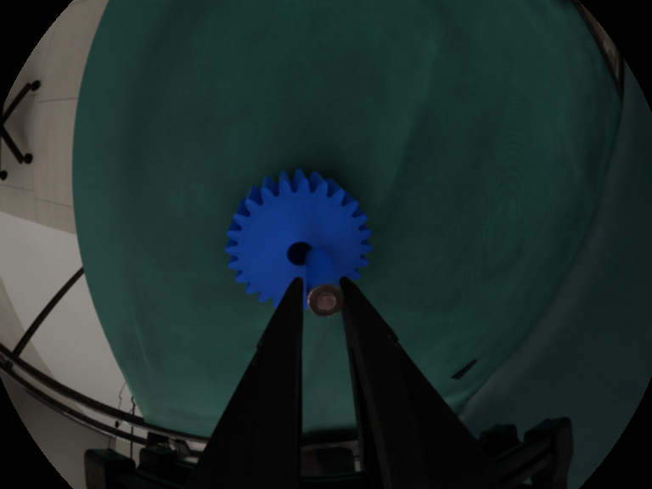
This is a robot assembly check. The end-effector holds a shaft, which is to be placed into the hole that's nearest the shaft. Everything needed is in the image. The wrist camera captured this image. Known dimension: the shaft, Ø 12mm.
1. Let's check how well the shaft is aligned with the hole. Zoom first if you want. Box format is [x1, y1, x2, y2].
[240, 210, 380, 350]
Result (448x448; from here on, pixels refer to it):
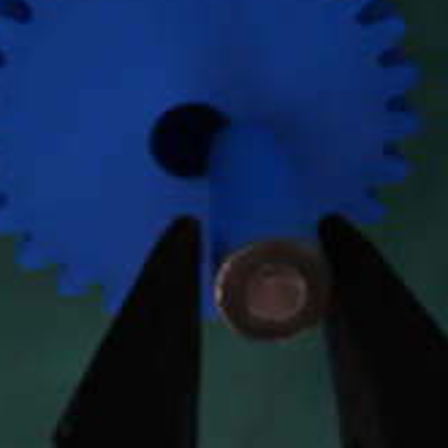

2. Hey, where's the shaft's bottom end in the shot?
(245, 157)

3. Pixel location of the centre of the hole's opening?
(193, 141)

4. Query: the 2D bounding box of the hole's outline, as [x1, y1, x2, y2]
[152, 105, 233, 176]

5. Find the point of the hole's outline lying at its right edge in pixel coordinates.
(232, 131)

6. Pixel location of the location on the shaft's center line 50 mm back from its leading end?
(274, 293)

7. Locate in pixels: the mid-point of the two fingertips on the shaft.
(258, 227)

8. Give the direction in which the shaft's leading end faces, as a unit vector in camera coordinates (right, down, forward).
[-0.09, -0.21, 0.97]

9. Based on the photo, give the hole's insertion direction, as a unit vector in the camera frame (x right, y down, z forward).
[-0.19, -0.44, 0.88]

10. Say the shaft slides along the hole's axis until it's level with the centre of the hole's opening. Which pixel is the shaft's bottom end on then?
(237, 133)

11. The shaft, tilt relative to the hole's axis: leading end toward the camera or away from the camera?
away

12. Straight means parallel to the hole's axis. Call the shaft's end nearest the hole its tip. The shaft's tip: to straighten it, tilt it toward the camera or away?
Toward, by 15°.

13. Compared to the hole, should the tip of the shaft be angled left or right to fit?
Left.
